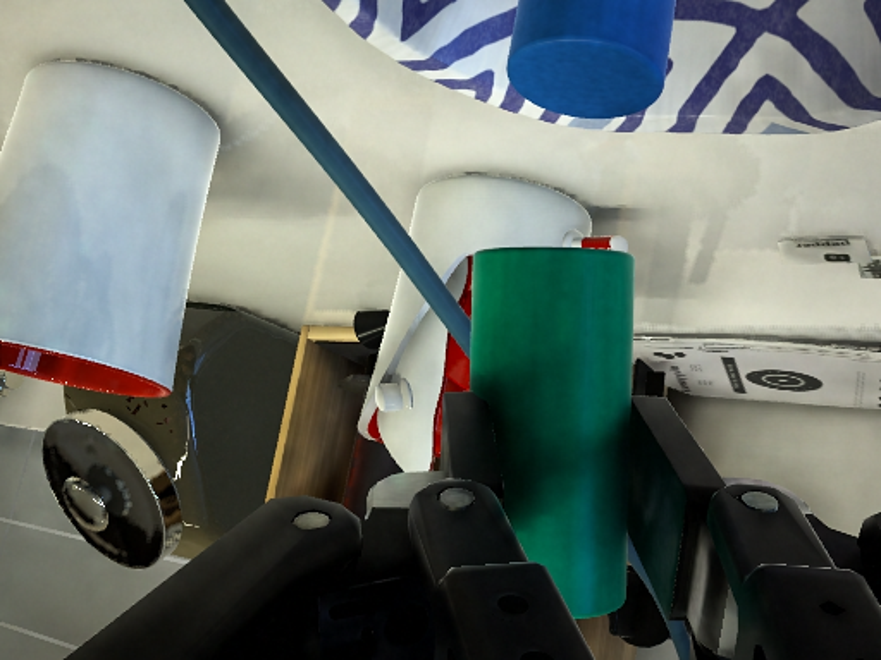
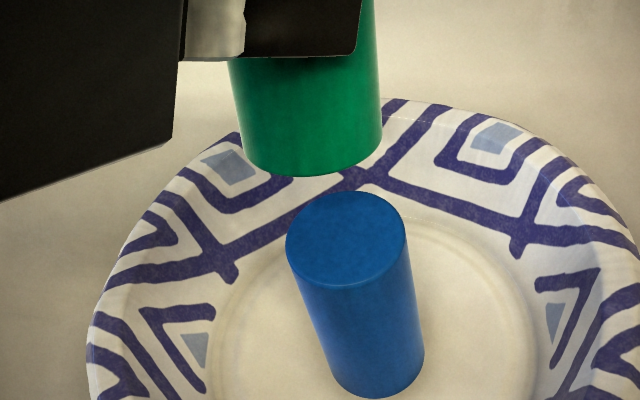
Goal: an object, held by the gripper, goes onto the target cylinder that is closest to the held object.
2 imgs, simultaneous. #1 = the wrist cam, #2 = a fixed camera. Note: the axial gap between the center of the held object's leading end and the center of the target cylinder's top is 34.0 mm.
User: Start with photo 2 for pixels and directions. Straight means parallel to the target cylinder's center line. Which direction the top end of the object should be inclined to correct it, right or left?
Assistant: It should be inclined to the left.

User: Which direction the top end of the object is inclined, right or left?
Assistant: It is inclined to the right.

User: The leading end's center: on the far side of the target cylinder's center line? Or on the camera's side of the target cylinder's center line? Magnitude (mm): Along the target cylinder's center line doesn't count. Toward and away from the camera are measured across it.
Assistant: 1.4 mm to the camera's side

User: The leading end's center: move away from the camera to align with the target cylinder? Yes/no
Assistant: Yes

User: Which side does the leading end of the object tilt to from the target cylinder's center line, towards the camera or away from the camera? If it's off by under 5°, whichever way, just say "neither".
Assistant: Towards

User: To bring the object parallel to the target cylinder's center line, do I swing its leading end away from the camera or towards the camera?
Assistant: Away
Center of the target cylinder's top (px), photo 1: (583,84)
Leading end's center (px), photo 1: (553,252)
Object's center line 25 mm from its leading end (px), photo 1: (549,394)
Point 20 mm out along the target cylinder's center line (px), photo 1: (566,183)
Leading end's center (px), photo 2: (313,141)
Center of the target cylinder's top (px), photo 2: (343,235)
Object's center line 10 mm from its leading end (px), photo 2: (307,97)
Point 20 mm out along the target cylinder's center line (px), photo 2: (329,180)
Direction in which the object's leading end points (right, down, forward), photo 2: [0.11, 0.82, 0.56]
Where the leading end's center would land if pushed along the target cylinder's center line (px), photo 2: (339,240)
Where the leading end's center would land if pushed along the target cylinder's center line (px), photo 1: (582,79)
